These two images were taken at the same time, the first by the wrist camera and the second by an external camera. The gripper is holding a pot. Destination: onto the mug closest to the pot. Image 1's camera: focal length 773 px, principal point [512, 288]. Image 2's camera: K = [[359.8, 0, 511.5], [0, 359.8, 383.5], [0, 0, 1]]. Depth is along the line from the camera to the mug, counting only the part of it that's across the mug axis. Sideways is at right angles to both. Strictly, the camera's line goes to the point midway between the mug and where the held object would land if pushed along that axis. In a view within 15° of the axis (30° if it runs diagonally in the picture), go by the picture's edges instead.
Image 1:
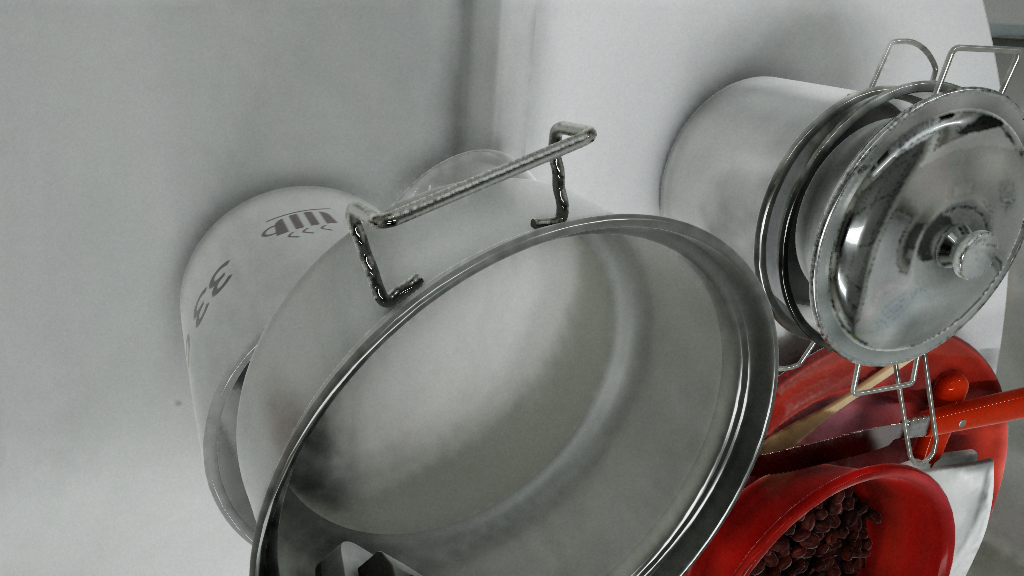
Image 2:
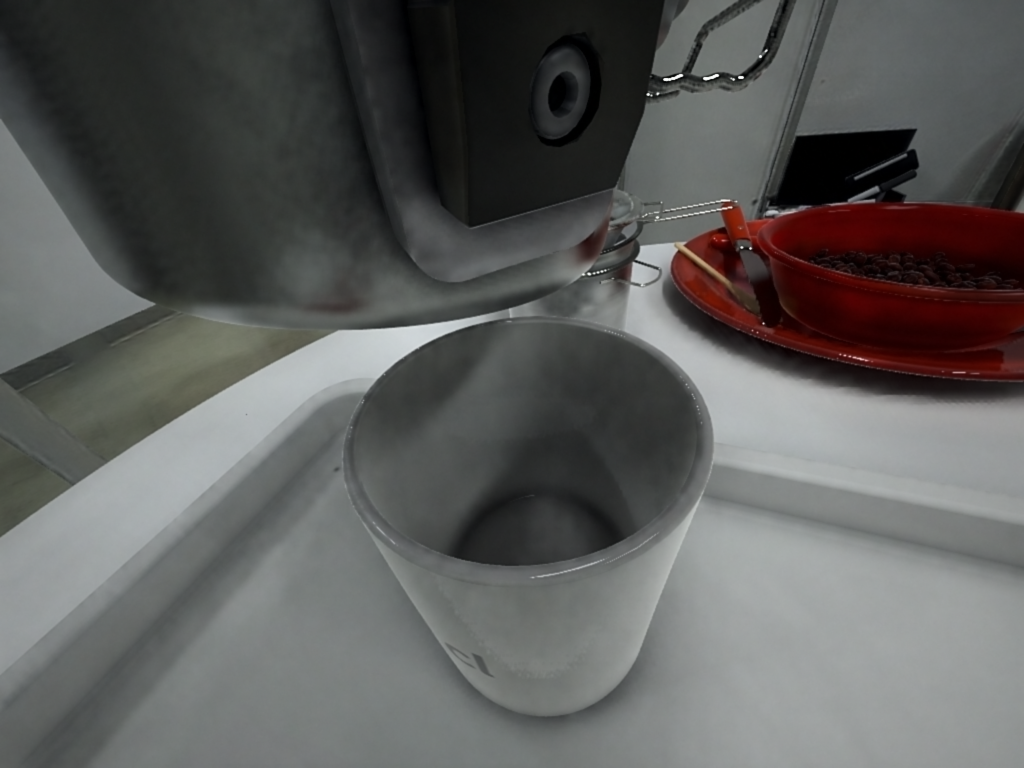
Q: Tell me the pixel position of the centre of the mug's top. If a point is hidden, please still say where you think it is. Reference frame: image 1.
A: [377, 435]
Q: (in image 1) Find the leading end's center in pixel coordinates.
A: [457, 379]
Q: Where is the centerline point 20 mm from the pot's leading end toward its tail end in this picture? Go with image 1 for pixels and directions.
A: [505, 435]
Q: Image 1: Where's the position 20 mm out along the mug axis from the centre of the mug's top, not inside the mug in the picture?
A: [399, 479]
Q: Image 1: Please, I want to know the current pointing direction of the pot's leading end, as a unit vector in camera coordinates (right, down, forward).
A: [-0.50, -0.43, 0.76]
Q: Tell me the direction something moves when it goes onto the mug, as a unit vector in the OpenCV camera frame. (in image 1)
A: [-0.40, -0.34, 0.85]
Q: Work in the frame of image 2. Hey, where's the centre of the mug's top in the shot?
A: [519, 399]
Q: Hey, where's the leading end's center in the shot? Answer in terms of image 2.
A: [394, 246]
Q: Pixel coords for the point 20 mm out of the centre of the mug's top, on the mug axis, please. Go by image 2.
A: [510, 323]
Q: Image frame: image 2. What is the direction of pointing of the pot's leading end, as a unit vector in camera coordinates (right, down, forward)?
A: [-0.04, 0.81, 0.58]
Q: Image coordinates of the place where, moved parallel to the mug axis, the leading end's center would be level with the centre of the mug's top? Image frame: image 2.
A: [429, 361]
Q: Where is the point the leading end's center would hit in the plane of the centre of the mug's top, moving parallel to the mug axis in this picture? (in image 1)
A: [413, 322]
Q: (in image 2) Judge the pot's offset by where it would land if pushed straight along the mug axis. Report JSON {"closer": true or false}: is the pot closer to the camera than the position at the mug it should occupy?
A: {"closer": false}
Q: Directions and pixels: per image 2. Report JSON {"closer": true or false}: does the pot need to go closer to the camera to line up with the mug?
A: {"closer": true}
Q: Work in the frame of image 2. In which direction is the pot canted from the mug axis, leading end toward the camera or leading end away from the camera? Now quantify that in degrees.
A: toward, 2 deg
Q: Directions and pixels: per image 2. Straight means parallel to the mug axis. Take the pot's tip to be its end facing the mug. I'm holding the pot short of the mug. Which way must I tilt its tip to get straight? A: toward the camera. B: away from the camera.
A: B
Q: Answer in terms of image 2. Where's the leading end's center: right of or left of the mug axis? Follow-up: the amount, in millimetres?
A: left, 19.7 mm
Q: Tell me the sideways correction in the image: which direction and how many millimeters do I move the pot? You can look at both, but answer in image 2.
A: Right, 19.7 mm
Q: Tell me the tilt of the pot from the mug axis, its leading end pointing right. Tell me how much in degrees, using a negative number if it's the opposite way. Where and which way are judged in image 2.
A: -9
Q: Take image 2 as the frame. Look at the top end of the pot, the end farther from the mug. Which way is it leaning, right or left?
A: Right
